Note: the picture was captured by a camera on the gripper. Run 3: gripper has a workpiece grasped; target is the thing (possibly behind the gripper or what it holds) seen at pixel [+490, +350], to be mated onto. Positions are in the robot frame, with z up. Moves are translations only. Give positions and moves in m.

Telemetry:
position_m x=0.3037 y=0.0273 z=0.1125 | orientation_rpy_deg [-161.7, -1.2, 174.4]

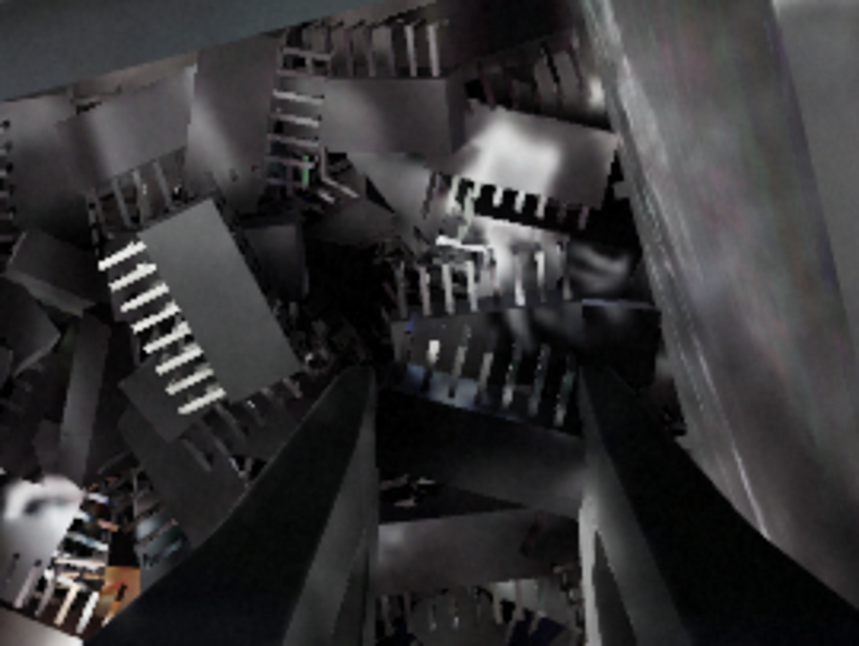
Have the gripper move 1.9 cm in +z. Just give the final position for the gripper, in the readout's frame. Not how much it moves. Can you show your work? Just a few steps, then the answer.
Now at x=0.3037 y=0.0273 z=0.1125
Move by x=0.0000 y=0.0000 z=0.0190
x: 0.3037 + 0.0000 = 0.3037
y: 0.0273 + 0.0000 = 0.0273
z: 0.1125 + 0.0190 = 0.1315
Final answer: x=0.3037 y=0.0273 z=0.1315
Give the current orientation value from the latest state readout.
[-161.7, -1.2, 174.4]
